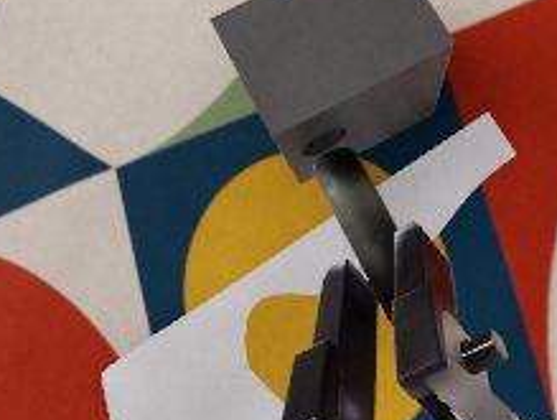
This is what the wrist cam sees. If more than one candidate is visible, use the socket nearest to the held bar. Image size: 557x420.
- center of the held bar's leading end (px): (329, 151)
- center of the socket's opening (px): (324, 142)
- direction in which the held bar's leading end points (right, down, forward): [-0.47, -0.86, 0.20]
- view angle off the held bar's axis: 75 degrees
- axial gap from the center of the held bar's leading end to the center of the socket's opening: 3 mm
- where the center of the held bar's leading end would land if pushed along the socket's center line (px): (324, 143)
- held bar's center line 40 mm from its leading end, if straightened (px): (390, 263)
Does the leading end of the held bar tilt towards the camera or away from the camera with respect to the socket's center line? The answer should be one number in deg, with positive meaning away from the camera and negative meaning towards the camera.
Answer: -2
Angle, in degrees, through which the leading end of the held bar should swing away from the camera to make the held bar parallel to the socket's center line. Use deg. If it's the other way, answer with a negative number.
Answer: 2
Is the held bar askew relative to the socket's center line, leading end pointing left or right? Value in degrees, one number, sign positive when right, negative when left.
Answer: 1
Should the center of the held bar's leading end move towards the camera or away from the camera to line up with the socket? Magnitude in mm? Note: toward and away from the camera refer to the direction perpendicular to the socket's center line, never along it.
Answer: Unclear from this view: somewhere between 9 mm towards and 3 mm away. I'd look again from closer, or from another side.
